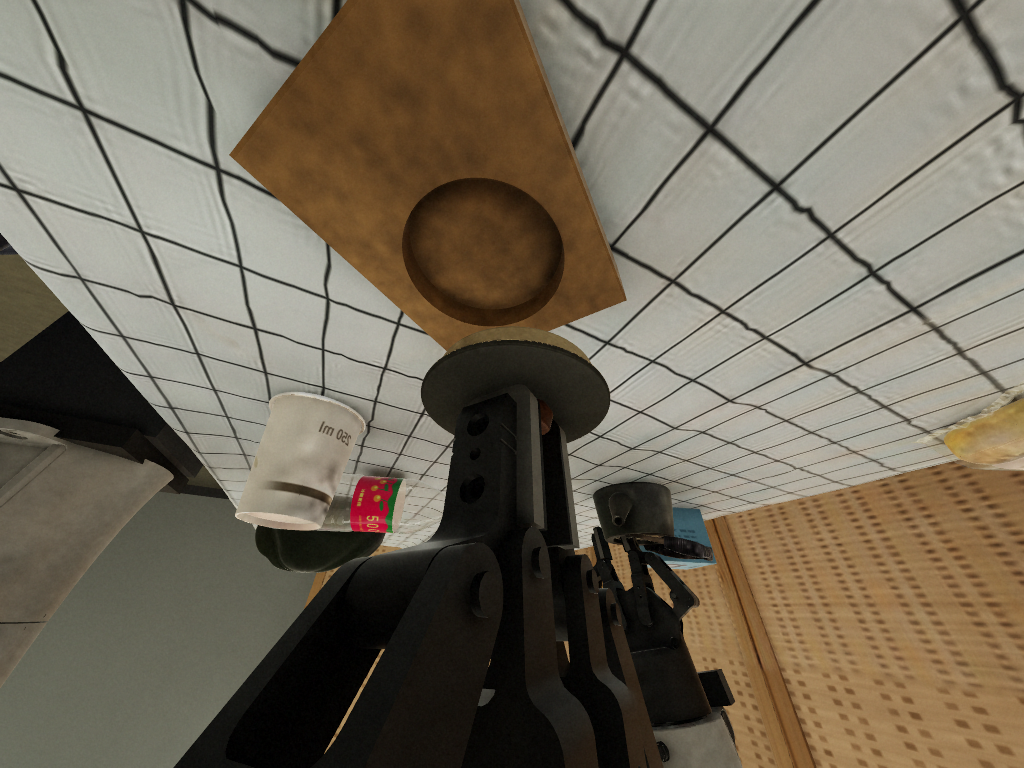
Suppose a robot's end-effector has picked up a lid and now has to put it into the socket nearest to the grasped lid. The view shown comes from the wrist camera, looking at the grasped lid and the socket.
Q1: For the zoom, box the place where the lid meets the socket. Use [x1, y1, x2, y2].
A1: [400, 110, 840, 550]
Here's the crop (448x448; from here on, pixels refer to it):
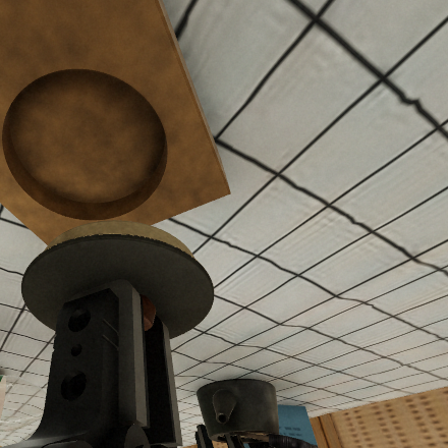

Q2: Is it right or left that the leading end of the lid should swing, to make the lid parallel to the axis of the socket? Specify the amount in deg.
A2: 1° left

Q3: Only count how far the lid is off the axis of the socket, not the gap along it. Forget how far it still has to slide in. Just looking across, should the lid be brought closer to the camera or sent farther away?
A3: closer

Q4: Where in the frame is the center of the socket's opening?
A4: (85, 160)

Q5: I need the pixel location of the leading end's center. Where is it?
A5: (118, 277)

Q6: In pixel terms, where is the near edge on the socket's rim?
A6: (88, 69)

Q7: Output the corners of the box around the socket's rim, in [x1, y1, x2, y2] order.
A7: [2, 68, 167, 220]

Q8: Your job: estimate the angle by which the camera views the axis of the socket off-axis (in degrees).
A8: 34

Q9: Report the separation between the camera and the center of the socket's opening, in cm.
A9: 12.9 cm

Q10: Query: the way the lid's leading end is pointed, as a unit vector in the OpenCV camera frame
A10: [0.05, -0.79, 0.61]

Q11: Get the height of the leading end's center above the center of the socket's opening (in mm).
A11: 43.1

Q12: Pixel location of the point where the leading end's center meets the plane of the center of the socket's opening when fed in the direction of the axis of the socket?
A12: (120, 195)

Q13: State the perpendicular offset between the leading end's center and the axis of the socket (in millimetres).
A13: 21.1
